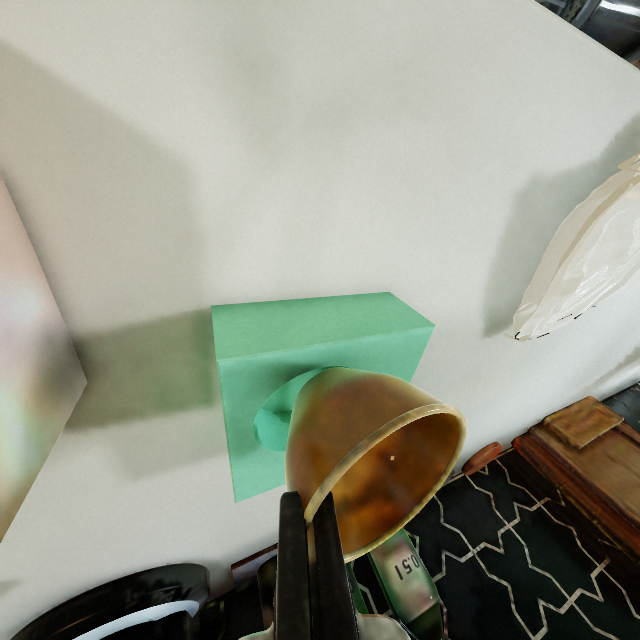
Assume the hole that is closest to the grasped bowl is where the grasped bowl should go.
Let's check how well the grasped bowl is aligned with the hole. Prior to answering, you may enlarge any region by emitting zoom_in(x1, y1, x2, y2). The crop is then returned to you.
zoom_in(140, 250, 480, 590)
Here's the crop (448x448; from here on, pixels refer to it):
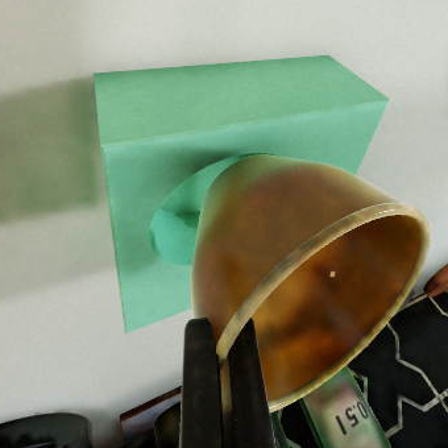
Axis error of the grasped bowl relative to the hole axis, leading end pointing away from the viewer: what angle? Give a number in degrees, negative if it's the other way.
6
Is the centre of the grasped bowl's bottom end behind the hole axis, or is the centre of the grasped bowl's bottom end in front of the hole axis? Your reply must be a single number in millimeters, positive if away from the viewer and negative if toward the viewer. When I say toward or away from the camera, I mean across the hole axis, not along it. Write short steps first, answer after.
Leading end at (244, 193), hole at (230, 214)
Gap along the axis ≈ 3.2 mm
Pushed straight in, it lands at (241, 187)
Its miss has a component of 18.4 px toward the viewer
Scale that way ≈ 1.42 px/mm
Offset = 18.4 / 1.42 = 13.0 mm
=> -13.0
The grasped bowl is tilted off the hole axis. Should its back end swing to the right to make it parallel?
No
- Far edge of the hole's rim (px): (248, 248)
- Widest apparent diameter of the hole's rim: 163 px
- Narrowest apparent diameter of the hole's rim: 91 px
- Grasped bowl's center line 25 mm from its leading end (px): (280, 242)
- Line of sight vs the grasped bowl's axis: 51 degrees
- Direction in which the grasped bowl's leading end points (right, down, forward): [-0.46, -0.40, 0.80]
